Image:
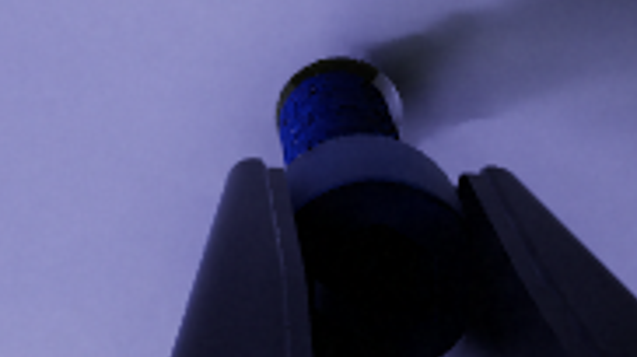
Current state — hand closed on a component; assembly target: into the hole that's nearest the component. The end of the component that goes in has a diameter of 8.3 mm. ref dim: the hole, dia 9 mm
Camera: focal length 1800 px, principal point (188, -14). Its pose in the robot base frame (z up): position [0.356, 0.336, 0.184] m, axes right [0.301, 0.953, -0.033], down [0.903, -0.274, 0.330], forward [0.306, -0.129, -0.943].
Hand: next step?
Swing the component's tail end 2.0 degrees left and 4.1 degrees away from the camera, pivoting on its leading end. Then slide it straight in.
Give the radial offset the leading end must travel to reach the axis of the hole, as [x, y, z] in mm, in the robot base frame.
[0.2, 0.3, 0.0]
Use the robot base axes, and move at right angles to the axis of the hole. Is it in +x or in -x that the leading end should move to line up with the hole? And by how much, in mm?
+x, 0.2 mm
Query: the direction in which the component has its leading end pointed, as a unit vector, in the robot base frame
[0.06, -0.05, -1.00]
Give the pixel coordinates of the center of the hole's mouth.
(339, 116)
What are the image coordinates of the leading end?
(334, 122)
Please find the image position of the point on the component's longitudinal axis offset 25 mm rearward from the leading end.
(364, 262)
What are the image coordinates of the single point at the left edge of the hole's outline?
(277, 122)
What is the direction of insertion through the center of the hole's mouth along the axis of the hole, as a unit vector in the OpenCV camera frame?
[0.03, -0.33, 0.94]
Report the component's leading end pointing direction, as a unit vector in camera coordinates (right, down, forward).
[0.01, -0.26, 0.97]
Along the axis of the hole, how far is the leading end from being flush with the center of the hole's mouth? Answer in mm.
1.4 mm
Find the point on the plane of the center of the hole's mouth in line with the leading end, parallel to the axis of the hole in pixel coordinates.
(333, 114)
